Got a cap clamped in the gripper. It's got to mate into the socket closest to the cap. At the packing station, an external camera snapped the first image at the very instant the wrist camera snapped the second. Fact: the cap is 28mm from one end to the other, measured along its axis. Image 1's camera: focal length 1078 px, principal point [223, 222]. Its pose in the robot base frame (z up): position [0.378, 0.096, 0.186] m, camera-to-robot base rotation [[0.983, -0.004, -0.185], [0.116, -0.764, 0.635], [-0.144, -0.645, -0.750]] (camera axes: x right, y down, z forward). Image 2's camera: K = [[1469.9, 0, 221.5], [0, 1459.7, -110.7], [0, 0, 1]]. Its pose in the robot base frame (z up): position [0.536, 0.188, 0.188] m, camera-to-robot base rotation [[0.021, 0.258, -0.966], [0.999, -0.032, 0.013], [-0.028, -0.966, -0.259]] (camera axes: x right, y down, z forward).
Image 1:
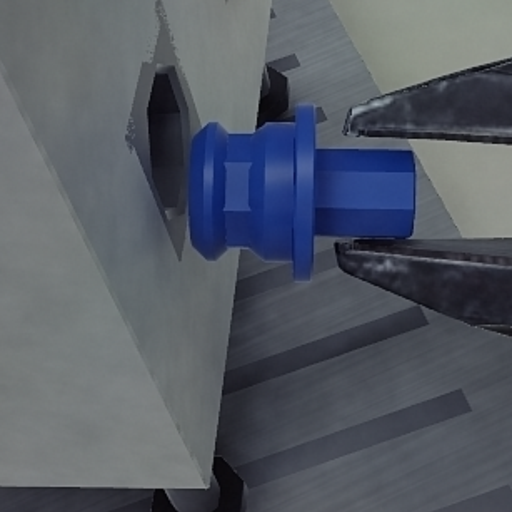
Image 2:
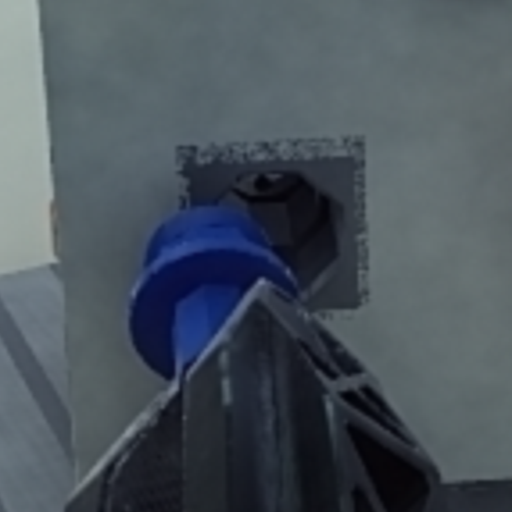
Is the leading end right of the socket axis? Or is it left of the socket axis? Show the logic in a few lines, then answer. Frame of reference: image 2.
Leading end at [207, 251], socket at [275, 236]
Gap along the axis ≈ 4.9 mm
Pushed straight in, it lands at [206, 237]
Its miss has a component of 68.0 px left
Scale that way ≈ 6.89 px/mm
Offset = 68.0 / 6.89 = 9.9 mm
Answer: left
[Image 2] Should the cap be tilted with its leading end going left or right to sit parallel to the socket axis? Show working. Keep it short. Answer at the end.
Leading end at [207, 251]
10 mm back along its center line: [212, 294]
If it were straight, that would be at [207, 284]
The difference has a component of 4.0 px right
At about 7.39 px/mm, that's 4.0 / 7.39 = 0.5 mm
Its rear end leans asin(0.5 / 10) = 3° that way, so its leading end points left
Answer: right
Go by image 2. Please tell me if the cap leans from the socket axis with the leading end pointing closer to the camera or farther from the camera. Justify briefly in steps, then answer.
If it were straight, the cap would be seen about 25° from end-on
It's seen about 35° from end-on
Its rear end leans 35 - 25 = 10° farther from the camera, so its leading end points closer to the camera
Answer: closer
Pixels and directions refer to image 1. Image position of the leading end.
[193, 191]
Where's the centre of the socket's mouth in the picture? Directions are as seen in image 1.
[169, 140]
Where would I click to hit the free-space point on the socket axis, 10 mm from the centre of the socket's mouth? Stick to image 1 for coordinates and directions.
[240, 135]
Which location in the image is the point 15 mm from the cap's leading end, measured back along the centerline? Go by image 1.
[309, 193]
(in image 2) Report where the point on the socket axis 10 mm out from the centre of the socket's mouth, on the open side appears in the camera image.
[278, 267]
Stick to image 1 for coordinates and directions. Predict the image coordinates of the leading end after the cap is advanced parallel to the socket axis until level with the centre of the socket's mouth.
[157, 193]
